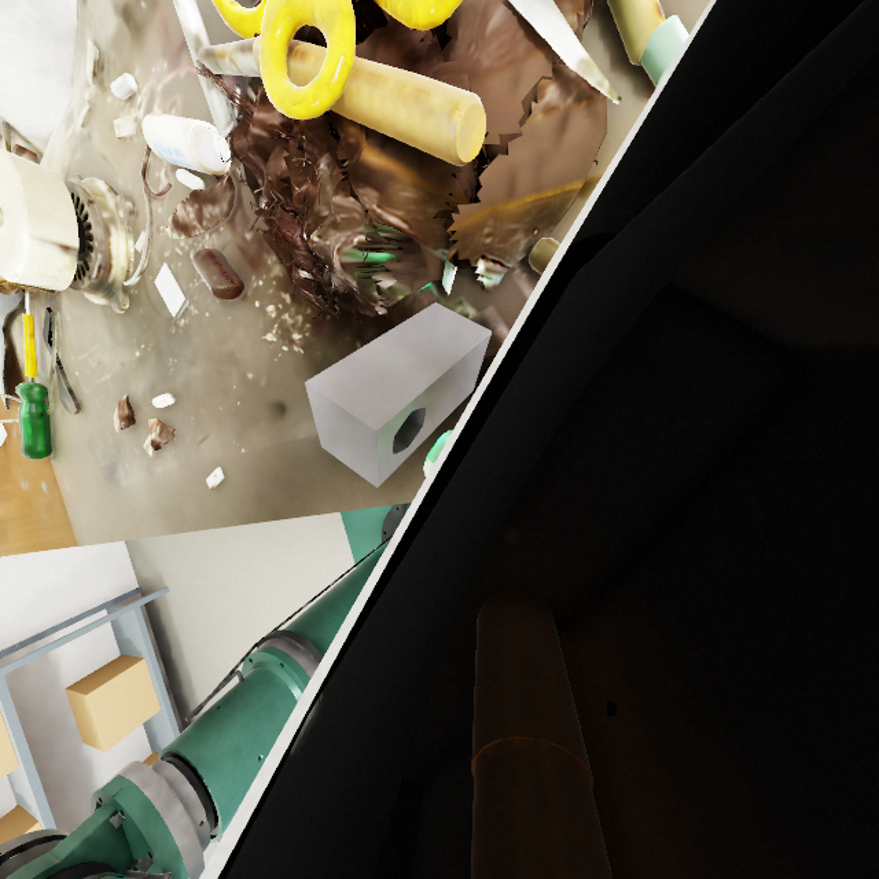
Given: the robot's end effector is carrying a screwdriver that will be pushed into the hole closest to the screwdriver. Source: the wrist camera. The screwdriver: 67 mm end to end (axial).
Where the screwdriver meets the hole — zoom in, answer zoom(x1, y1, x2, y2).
zoom(370, 380, 510, 520)
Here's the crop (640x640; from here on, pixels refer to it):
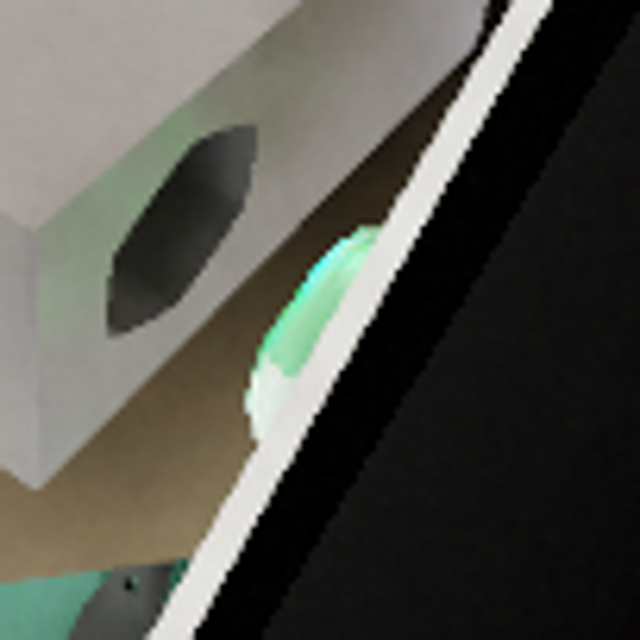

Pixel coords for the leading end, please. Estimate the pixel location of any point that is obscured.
[300, 310]

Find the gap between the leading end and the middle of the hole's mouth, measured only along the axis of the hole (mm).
14.2

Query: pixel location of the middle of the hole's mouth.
[184, 230]

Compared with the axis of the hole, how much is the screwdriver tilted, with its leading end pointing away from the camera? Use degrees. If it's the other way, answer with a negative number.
-2

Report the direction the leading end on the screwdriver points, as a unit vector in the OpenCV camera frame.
[-0.81, -0.54, 0.22]

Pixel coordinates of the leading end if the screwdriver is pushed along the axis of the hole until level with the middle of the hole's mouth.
[184, 233]
